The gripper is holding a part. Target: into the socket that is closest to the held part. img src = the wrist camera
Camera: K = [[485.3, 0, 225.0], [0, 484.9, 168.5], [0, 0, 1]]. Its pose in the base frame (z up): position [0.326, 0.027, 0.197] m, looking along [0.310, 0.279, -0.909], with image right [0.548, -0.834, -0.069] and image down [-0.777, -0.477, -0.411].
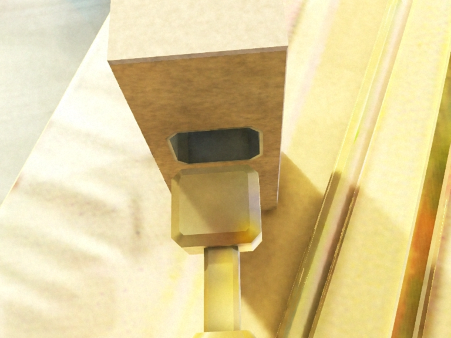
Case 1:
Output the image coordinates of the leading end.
(216, 173)
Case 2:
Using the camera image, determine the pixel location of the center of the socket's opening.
(216, 146)
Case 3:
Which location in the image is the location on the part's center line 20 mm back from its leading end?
(219, 237)
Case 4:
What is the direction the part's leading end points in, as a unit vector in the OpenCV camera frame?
[-0.05, -0.95, 0.31]
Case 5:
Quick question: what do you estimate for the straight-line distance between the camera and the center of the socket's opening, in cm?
15.1 cm
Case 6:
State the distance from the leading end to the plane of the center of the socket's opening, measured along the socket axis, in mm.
7.8
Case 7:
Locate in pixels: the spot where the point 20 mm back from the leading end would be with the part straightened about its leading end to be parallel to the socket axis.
(219, 236)
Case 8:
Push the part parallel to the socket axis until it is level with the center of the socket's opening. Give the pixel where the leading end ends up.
(215, 151)
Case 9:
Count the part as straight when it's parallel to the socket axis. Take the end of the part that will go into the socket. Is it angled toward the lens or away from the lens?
Toward the lens
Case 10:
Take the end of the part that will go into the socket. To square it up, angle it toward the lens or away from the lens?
Away from the lens
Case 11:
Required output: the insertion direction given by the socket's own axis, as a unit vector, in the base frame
[0.81, 0.59, 0.00]
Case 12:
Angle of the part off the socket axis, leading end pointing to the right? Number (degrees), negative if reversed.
0
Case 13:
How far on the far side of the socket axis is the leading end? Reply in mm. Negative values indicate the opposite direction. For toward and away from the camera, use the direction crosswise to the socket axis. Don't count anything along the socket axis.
3.1
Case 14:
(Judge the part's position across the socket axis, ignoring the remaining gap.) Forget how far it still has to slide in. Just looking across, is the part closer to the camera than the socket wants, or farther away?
farther away
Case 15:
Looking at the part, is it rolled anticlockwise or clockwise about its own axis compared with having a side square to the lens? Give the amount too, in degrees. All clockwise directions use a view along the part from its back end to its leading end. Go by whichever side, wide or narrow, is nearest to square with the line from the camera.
5° anticlockwise
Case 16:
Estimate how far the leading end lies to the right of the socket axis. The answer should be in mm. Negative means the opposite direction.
-0.2
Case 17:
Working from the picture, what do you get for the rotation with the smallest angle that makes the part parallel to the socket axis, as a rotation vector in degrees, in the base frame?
[-4, 5, 0]
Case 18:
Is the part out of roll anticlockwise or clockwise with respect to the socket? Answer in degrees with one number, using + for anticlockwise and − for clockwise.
1
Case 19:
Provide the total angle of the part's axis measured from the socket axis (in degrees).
6
